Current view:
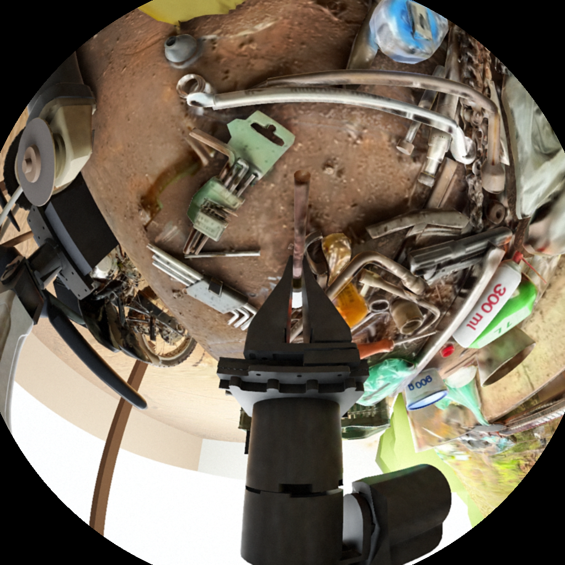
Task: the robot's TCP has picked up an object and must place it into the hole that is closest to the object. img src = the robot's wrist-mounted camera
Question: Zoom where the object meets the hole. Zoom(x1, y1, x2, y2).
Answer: zoom(250, 230, 350, 330)
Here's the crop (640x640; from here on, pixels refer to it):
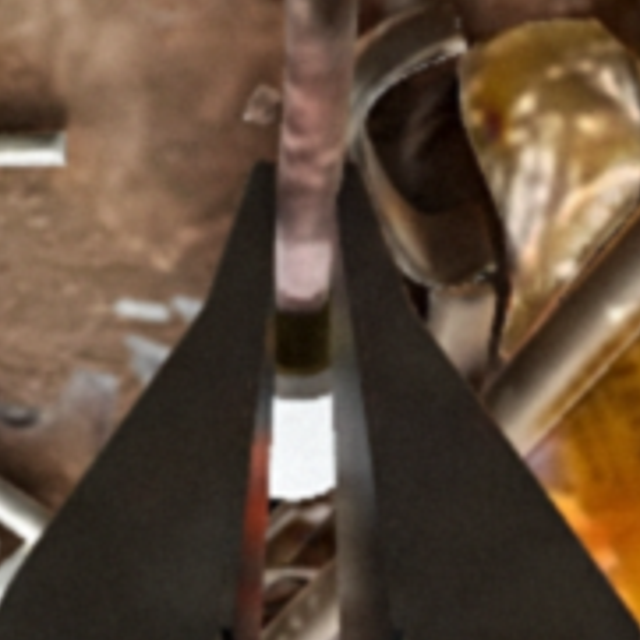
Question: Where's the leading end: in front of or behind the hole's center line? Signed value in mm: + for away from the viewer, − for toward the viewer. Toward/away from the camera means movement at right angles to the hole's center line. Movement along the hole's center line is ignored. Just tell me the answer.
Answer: 5
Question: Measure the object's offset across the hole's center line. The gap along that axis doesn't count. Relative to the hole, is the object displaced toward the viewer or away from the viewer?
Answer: Away from the viewer
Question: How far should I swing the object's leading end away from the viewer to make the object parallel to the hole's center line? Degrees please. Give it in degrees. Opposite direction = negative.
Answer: -3.8
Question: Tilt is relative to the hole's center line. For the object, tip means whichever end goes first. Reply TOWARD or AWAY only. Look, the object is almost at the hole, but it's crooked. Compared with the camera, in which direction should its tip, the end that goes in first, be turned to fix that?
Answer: TOWARD
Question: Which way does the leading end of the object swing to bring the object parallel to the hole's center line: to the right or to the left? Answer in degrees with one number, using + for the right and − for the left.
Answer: 0.4
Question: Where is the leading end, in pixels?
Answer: (299, 292)
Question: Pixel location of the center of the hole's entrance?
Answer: (297, 327)
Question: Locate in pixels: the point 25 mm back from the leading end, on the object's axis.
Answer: (304, 217)
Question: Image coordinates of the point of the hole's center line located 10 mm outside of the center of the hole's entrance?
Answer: (298, 296)
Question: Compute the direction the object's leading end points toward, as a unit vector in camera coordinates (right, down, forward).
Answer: [0.04, 0.34, 0.94]
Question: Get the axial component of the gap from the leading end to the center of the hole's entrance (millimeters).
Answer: 2 mm
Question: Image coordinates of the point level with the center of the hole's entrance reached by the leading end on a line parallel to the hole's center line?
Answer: (299, 297)
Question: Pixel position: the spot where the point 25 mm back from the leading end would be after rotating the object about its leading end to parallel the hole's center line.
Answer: (303, 205)
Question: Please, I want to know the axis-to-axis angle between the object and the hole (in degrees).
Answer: 3.8°
